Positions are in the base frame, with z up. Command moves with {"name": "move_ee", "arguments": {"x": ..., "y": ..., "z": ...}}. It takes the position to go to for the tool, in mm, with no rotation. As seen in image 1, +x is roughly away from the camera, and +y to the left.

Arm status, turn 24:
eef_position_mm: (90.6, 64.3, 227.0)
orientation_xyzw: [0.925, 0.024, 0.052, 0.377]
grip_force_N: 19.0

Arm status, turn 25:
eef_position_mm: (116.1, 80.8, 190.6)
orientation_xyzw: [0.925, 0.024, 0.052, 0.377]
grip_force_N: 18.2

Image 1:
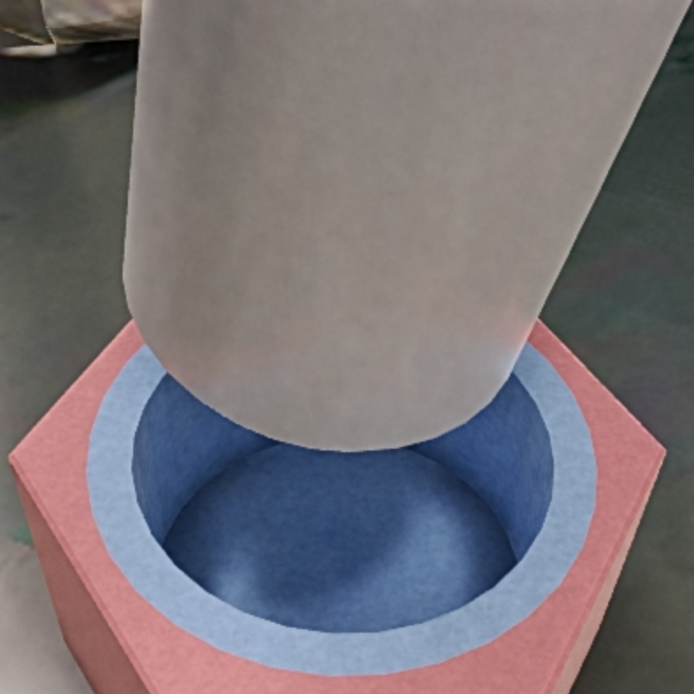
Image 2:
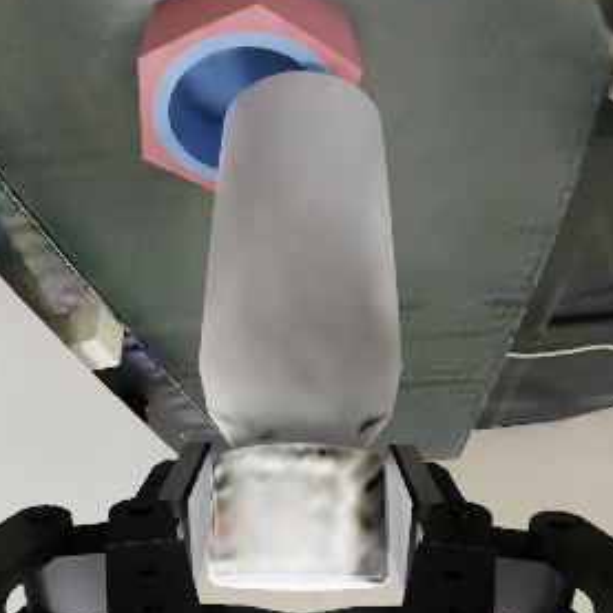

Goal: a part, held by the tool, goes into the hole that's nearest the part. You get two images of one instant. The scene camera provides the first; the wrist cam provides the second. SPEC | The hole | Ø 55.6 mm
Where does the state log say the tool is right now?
(116.1, 80.8, 190.6)

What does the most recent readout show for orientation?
[0.925, 0.024, 0.052, 0.377]

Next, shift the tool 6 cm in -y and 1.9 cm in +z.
{"name": "move_ee", "arguments": {"x": 116.1, "y": 20.8, "z": 209.6}}

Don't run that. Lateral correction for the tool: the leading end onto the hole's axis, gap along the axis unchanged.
{"name": "move_ee", "arguments": {"x": 96.7, "y": 79.1, "z": 190.6}}

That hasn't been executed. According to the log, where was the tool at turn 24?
(90.6, 64.3, 227.0)
